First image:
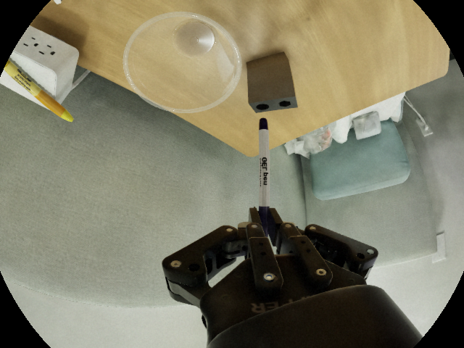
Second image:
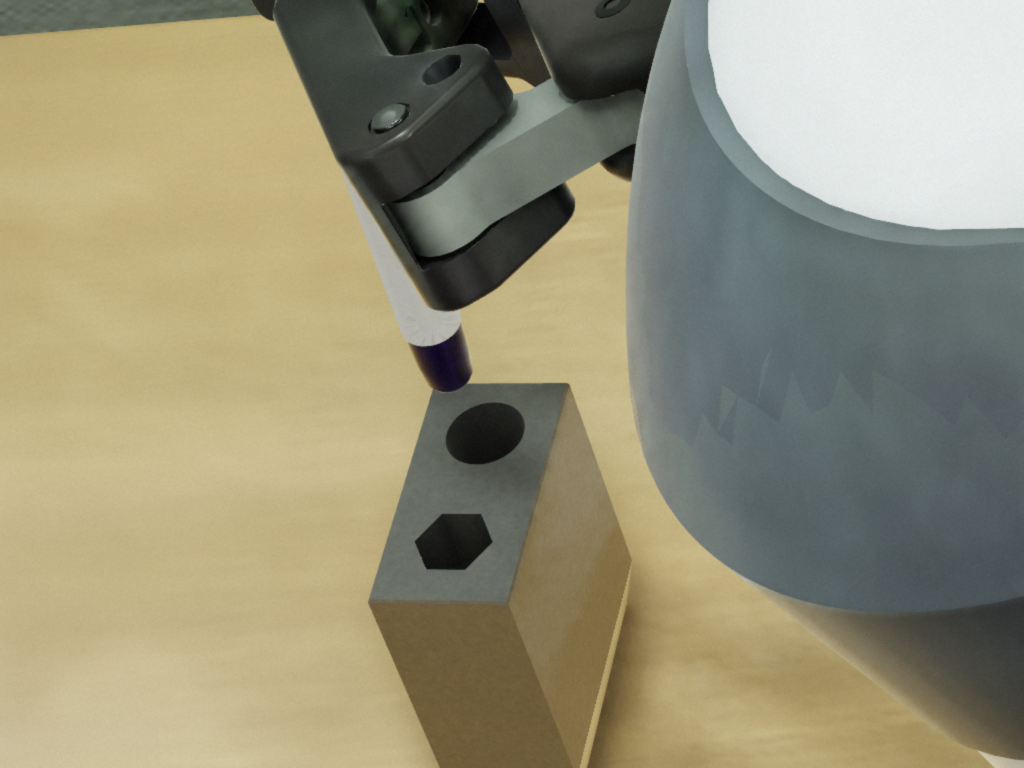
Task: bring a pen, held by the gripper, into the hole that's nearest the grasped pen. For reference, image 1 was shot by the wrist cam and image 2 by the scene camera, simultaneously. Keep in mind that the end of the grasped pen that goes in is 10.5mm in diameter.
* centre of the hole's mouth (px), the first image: (262, 107)
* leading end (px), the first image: (263, 118)
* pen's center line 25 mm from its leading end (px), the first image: (263, 140)
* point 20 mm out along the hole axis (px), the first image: (263, 124)
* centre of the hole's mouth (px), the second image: (485, 433)
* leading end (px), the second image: (452, 381)
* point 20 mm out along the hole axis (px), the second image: (455, 354)
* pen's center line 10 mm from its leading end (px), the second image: (437, 341)
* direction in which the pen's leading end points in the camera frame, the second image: [0.23, 0.68, 0.70]
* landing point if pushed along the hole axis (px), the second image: (470, 429)
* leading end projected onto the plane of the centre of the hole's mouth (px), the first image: (262, 108)

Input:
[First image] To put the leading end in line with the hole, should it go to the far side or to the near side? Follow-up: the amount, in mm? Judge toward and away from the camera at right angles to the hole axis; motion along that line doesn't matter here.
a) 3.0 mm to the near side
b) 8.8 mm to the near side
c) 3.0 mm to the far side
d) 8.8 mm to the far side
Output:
a

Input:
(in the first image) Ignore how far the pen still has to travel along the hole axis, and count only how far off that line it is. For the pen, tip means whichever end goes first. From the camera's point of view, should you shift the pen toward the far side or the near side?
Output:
The near side

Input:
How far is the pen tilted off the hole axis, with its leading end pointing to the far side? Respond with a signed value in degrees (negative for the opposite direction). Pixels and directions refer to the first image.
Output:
0.5

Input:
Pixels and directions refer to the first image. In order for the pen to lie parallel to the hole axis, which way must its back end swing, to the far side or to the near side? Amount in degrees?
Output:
0.5° to the far side

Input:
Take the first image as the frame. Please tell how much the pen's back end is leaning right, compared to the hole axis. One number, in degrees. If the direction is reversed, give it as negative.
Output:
-0.9
